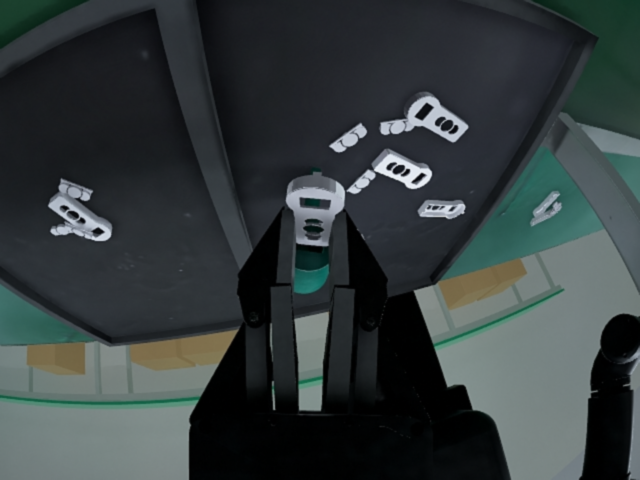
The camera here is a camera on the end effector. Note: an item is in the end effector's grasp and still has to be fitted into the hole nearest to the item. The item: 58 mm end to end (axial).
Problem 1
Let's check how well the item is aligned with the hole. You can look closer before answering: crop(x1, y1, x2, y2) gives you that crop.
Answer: crop(240, 140, 370, 270)
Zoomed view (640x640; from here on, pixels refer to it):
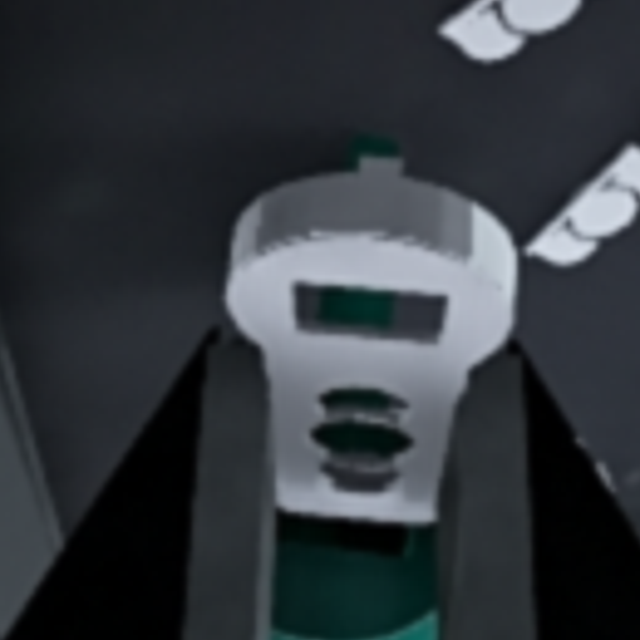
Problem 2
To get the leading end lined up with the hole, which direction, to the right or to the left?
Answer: Left
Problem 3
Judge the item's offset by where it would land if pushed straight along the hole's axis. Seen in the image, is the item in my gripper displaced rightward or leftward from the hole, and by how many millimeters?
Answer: Rightward, 2 mm
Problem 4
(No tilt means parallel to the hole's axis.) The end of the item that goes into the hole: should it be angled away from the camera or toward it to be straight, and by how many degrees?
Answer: Toward the camera, 10°
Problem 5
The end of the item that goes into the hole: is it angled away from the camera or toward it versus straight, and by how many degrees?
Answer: Away from the camera, 10°
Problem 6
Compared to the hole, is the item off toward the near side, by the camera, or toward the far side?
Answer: Toward the far side, 2 mm.
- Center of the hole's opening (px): x=332, y=515
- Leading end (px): x=360, y=487
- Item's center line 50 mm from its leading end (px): x=373, y=249
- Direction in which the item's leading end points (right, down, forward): [-0.04, 0.39, 0.92]
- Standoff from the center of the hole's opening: 0.4 cm
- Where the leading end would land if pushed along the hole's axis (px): x=356, y=505
